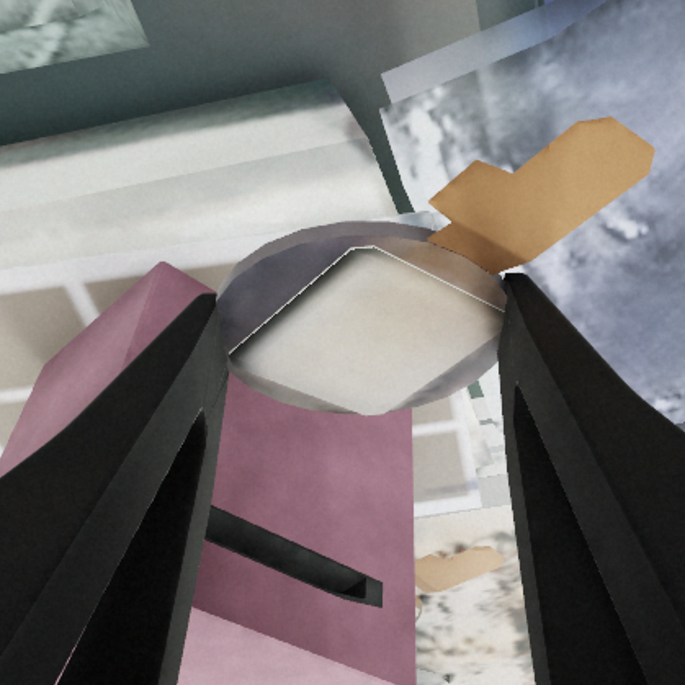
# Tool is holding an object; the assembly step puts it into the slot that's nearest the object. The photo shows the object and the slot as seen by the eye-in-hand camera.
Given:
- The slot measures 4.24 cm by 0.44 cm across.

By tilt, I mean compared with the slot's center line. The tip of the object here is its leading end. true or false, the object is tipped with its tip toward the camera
false
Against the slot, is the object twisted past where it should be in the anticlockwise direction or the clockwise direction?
anticlockwise
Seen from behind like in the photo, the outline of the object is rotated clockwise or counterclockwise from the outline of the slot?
counterclockwise
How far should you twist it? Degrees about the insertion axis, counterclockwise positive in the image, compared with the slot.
-5
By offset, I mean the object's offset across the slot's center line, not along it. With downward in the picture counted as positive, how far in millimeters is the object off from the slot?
-16.3 mm
